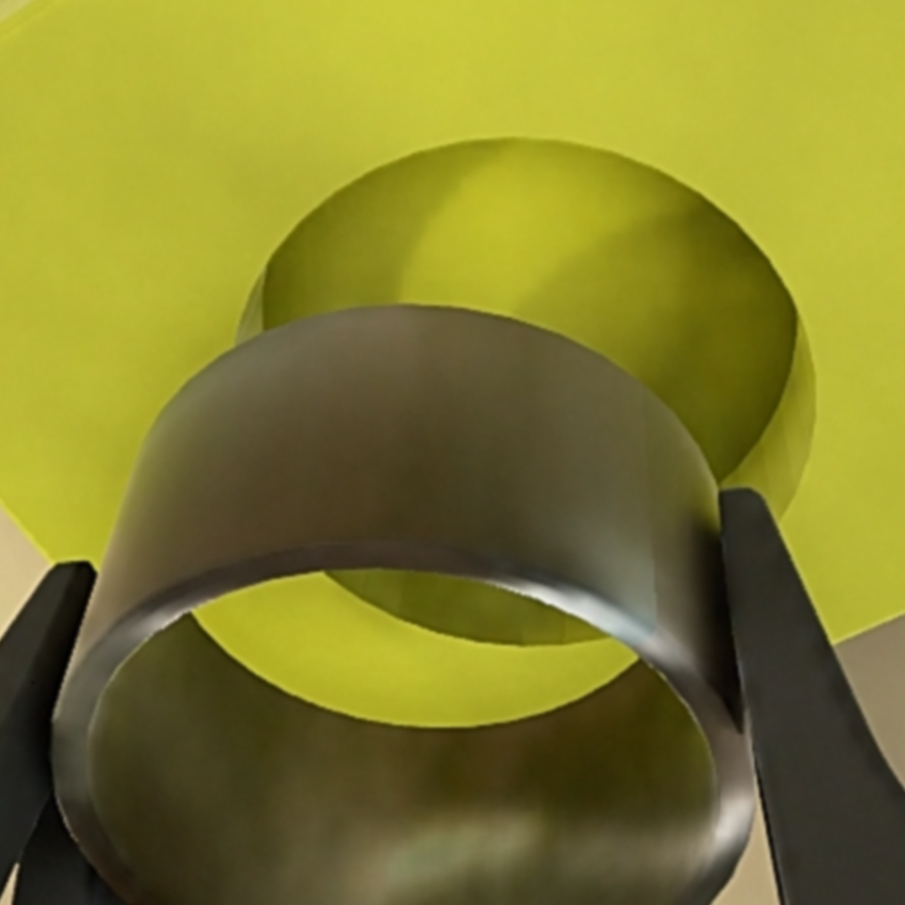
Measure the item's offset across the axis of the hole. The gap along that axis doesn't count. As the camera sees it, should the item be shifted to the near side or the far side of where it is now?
the near side
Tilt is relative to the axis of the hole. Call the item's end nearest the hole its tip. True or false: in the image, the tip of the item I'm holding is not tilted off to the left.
False
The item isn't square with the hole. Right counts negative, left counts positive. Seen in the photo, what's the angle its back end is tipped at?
-2.3°
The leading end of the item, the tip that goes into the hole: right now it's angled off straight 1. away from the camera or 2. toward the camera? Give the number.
2
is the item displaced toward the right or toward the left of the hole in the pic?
toward the left
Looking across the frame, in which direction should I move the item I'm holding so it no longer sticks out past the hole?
To the right.
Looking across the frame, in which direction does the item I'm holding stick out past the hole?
To the left.
